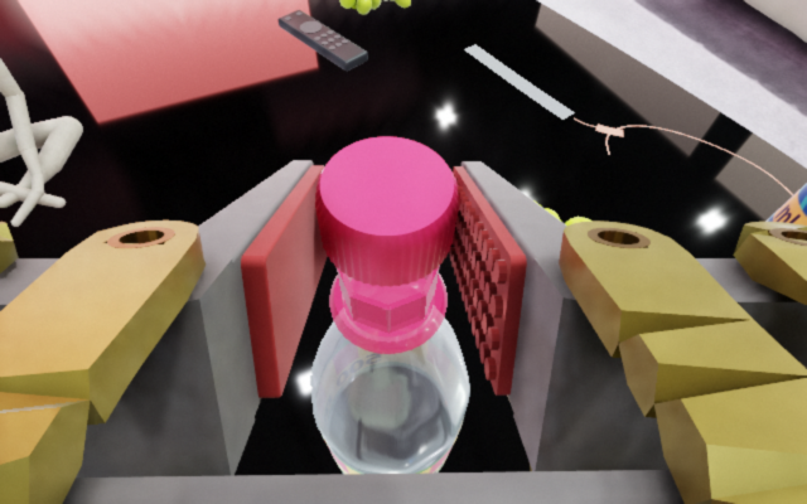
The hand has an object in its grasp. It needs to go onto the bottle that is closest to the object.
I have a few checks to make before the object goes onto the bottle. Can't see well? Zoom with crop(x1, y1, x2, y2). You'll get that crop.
crop(310, 160, 520, 370)
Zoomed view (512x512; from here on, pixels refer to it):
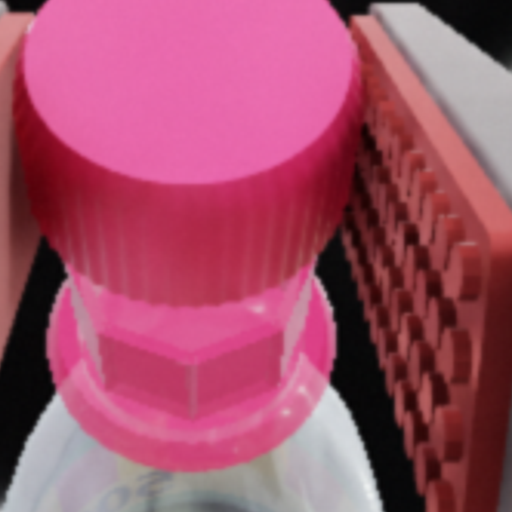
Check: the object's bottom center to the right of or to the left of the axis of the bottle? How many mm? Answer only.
0.0 mm
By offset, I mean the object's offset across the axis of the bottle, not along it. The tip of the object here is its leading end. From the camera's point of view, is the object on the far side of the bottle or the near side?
The far side
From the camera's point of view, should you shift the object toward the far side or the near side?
The near side
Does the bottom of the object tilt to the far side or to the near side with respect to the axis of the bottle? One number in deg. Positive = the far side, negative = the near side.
0
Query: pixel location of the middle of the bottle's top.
(190, 253)
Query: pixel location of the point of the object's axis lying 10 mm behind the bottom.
(188, 101)
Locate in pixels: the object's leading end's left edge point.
(27, 171)
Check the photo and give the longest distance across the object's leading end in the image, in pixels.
321
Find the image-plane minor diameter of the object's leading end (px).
255
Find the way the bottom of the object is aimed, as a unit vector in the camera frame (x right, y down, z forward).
[-0.03, 0.57, 0.82]
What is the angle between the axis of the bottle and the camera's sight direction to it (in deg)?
33
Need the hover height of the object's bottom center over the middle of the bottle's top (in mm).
8.8
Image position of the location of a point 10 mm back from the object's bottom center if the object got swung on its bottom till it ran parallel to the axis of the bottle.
(187, 100)
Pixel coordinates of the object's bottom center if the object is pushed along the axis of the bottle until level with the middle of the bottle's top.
(189, 223)
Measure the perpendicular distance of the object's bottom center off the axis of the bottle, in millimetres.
3.6
